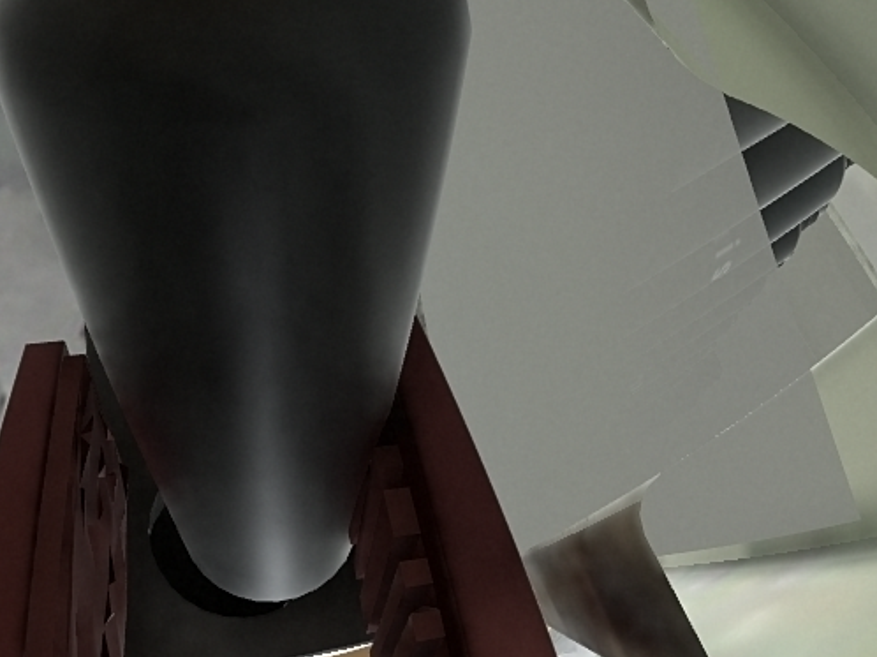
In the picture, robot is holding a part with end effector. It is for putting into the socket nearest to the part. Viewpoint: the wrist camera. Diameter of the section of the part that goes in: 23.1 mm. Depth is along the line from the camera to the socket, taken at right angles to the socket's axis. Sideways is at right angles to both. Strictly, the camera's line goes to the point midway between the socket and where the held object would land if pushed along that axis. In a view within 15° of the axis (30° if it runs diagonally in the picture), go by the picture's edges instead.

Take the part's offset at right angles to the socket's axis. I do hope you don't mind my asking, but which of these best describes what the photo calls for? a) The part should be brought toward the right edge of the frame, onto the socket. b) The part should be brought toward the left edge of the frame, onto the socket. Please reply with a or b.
b
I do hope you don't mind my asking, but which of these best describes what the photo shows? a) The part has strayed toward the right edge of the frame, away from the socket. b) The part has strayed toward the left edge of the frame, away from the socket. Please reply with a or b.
a
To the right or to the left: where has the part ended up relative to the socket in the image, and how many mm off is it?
To the right, 3.0 mm
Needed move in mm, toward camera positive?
2.0 mm
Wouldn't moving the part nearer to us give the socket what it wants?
Yes
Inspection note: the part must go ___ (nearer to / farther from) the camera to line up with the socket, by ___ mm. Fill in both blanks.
Nearer to, 2.0 mm
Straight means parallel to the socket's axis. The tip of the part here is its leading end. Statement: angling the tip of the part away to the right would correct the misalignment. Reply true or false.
false
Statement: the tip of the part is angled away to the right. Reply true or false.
true
